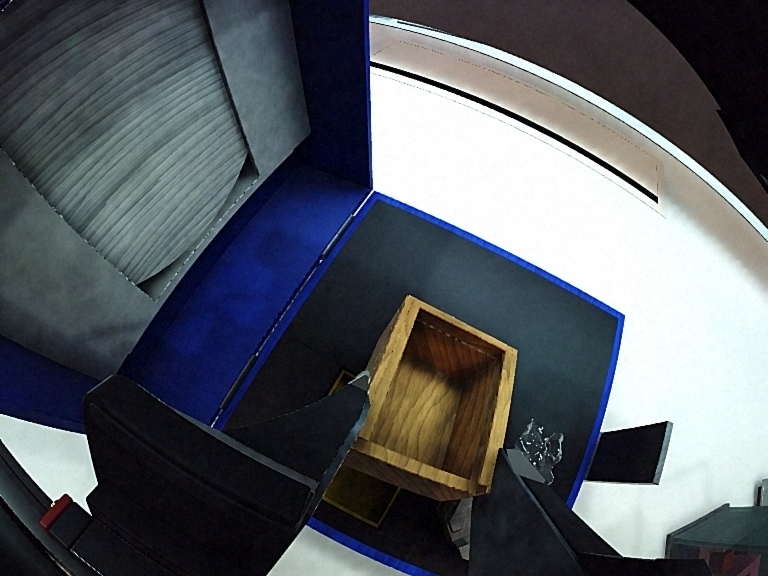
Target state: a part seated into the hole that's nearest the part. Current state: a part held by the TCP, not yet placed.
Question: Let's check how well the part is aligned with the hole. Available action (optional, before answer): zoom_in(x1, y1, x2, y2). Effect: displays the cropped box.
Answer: zoom_in(250, 190, 610, 550)
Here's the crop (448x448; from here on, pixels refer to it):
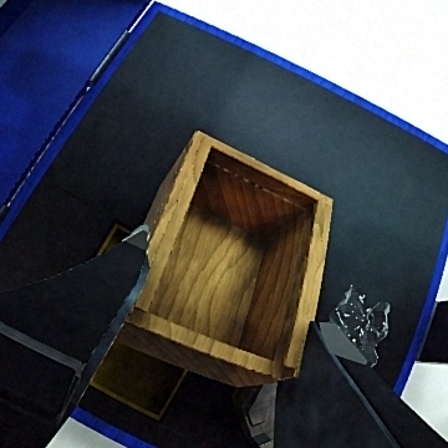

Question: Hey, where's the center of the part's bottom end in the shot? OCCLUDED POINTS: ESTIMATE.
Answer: (196, 283)

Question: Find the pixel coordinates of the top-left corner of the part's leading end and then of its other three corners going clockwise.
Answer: (160, 185), (276, 240), (237, 387), (94, 331)

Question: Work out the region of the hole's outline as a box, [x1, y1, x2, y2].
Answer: [33, 219, 237, 425]

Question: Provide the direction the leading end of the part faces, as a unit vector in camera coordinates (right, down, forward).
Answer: [-0.31, 0.57, 0.76]

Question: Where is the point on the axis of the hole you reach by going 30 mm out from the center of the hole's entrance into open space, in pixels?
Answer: (132, 325)

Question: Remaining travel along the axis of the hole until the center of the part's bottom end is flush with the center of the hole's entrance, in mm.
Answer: Can't tell exactly when looking along the axis: roughly 12 to 28 mm. A look from the side would settle it.

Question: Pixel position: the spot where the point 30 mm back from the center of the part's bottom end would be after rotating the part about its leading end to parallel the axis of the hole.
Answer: (209, 275)

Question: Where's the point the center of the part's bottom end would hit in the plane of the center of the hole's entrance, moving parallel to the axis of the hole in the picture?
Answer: (192, 286)

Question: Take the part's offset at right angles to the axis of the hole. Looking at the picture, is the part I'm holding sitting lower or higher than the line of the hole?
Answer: higher

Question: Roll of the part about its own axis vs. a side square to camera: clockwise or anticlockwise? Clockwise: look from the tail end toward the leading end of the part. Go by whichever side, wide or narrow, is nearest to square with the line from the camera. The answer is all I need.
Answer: Anticlockwise

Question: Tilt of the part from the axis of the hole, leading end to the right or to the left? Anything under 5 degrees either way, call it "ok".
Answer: Left

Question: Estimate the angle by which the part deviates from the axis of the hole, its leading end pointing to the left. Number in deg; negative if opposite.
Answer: 15.9

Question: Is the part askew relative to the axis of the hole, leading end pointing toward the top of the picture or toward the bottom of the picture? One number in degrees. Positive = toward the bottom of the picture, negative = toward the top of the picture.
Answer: 10.6
